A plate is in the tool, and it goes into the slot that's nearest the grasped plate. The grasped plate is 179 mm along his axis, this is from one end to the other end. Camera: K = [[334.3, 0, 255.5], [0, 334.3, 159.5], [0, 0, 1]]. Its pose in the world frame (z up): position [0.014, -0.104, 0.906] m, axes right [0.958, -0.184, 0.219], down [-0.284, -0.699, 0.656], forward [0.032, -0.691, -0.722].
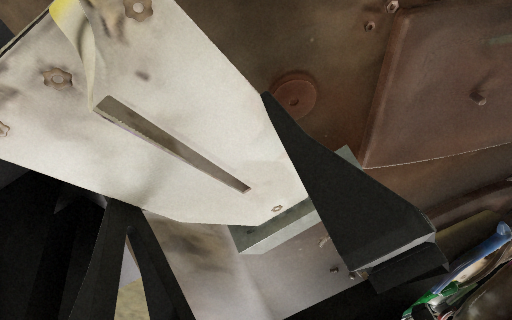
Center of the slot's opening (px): (285, 211)
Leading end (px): (283, 210)
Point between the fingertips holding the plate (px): (191, 152)
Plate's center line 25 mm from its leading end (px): (266, 200)
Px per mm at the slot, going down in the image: 1.5
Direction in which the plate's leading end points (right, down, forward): [0.48, 0.35, 0.80]
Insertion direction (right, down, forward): [0.42, 0.25, 0.87]
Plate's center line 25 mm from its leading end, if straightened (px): (269, 205)
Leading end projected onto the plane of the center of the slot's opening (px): (285, 211)
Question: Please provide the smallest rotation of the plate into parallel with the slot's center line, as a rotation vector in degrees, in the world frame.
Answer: [7, 3, -1]
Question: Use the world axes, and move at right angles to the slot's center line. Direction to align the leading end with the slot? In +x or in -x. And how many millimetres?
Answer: 0.0 mm
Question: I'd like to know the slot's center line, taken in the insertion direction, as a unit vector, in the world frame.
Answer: [0.36, -0.85, -0.38]
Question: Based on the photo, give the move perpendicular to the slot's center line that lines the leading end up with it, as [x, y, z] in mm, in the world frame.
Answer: [0.0, -0.2, 0.6]
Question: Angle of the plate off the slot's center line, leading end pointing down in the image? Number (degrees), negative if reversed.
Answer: 5
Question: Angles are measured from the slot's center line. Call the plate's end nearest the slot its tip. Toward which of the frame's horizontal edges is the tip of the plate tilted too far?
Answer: Toward the bottom edge
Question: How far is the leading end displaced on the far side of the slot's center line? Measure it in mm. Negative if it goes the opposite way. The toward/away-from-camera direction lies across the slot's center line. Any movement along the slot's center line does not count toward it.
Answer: 0.4
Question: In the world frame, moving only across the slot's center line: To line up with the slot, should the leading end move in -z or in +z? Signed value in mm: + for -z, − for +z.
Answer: -0.6
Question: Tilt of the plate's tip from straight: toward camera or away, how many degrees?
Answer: Toward, 6°
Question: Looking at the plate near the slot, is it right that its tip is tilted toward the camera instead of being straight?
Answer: Yes
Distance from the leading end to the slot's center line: 0.6 mm
